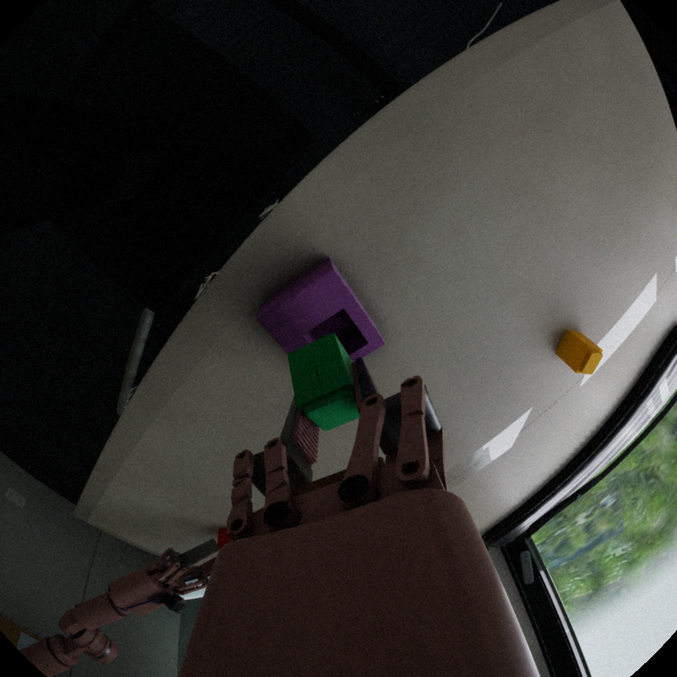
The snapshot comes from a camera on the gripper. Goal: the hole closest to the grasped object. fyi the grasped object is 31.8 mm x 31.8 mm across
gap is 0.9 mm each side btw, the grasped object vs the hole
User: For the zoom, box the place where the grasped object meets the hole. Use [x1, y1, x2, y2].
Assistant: [210, 260, 390, 440]
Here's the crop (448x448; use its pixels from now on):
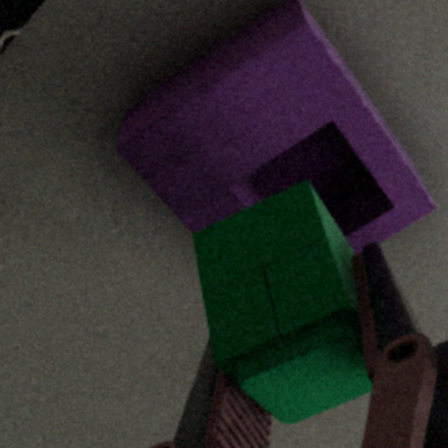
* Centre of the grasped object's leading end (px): (275, 242)
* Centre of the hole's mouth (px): (314, 197)
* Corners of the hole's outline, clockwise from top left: (229, 186), (332, 120), (395, 207), (297, 266)
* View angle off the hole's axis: 31.1°
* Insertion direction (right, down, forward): [-0.12, -0.50, 0.86]
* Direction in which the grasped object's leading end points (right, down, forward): [-0.24, -0.69, 0.69]
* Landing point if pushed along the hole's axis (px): (270, 202)

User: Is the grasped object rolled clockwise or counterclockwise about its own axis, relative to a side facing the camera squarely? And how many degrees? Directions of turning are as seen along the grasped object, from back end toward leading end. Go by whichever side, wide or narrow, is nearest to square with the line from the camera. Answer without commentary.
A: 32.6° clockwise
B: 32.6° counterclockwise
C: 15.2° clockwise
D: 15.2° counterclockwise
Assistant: D

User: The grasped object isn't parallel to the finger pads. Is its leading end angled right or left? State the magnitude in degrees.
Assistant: Right, 0.1°

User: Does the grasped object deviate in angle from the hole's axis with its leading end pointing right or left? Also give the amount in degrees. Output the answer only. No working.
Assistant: Left, 4.9°

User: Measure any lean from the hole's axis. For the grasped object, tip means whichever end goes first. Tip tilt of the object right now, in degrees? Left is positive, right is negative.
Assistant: +4.9°

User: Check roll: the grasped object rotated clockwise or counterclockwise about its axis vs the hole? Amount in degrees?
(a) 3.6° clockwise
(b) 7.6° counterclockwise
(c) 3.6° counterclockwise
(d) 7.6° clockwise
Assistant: d

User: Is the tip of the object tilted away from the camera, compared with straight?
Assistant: No

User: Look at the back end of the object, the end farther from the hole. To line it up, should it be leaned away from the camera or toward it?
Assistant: Toward it
